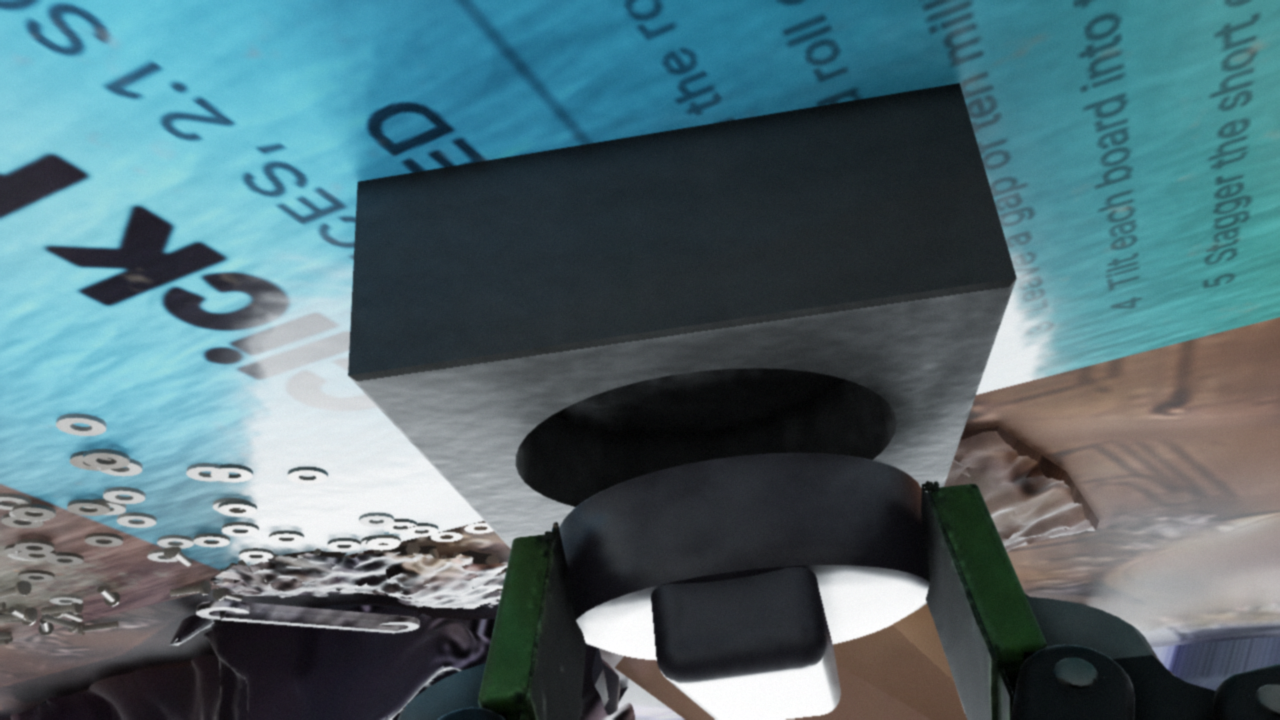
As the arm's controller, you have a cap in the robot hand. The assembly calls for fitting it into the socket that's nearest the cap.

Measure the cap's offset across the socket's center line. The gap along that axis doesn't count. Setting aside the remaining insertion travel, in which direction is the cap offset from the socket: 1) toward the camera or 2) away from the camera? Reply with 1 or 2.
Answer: 2
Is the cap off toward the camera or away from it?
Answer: away
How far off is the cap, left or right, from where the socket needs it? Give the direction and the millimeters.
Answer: 4.1 mm right
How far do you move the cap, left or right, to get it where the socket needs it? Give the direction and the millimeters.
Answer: 4.1 mm left
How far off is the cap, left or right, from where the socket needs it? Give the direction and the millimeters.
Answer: 4.1 mm right
